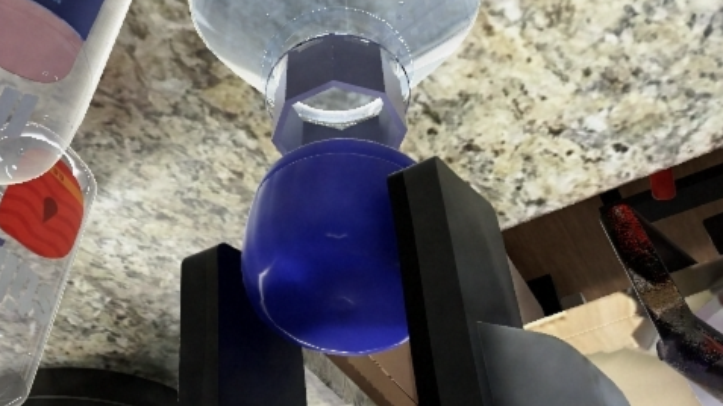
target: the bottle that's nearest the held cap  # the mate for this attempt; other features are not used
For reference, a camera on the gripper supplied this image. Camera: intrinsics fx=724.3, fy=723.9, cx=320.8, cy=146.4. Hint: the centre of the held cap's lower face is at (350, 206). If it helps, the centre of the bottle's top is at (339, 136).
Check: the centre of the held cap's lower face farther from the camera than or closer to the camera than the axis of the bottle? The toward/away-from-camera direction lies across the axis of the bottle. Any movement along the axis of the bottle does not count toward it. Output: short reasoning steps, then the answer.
Leading end at (350, 206), bottle at (339, 136)
Gap along the axis ≈ 24.4 mm
Pushed straight on, it lands at (346, 116)
Its miss has a component of 19.1 px closer to the camera
Scale that way ≈ 4.04 px/mm
Offset = 19.1 / 4.04 = 4.7 mm
=> Closer

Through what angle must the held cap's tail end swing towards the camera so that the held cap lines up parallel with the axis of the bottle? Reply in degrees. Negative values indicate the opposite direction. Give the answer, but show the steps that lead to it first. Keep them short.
If it were straight, the held cap would be seen about 45° from end-on
It's seen about 44° from end-on
Its tail end leans 45 - 44 = 1° closer to the camera, so its leading end points farther from the camera
=> -1

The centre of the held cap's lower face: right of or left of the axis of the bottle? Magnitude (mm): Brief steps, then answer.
Leading end at (350, 206), bottle at (339, 136)
Gap along the axis ≈ 24.4 mm
Pushed straight on, it lands at (346, 116)
Its miss has a component of 7.9 px right
Scale that way ≈ 5.17 px/mm
Offset = 7.9 / 5.17 = 1.5 mm
=> 1.5 mm right

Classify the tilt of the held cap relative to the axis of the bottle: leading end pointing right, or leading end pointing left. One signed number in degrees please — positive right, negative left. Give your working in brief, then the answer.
Leading end at (350, 206)
20 mm back along its center line: (340, 303)
If it were straight, that would be at (354, 304)
The difference has a component of 14.4 px left
At about 6.92 px/mm, that's 14.4 / 6.92 = 2.1 mm
Its tail end leans asin(2.1 / 20) = 6° that way, so its leading end points right
=> +6
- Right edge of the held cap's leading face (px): (445, 210)
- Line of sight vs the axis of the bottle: 39°
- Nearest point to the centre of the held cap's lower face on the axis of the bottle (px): (341, 227)
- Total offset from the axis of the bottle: 5.0 mm
